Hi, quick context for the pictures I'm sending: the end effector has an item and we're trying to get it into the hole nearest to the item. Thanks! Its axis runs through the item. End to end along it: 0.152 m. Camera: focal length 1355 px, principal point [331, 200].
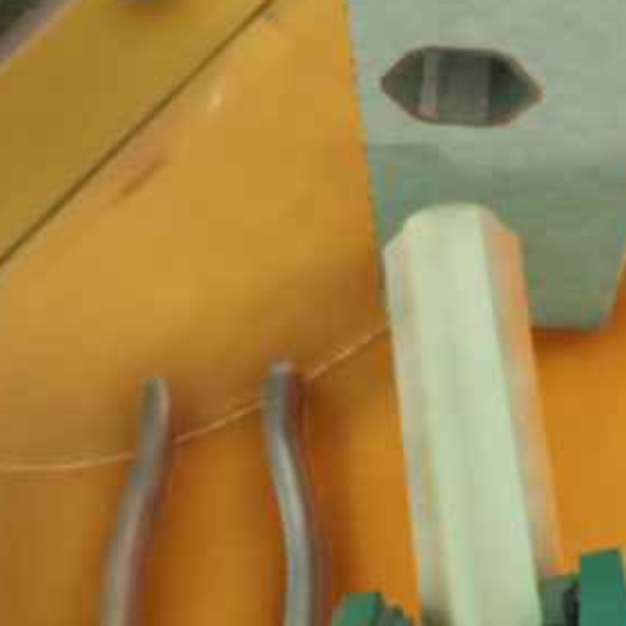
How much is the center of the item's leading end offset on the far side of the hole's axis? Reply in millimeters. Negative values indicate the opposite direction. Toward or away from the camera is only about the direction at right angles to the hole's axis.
-1.7
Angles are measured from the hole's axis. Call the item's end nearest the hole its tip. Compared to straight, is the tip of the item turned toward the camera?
No
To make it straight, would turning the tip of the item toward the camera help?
Yes
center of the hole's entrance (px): [460, 88]
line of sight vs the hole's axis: 59.4°
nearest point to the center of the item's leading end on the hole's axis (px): [447, 232]
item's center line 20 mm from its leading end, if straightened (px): [433, 387]
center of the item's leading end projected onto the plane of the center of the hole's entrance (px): [461, 81]
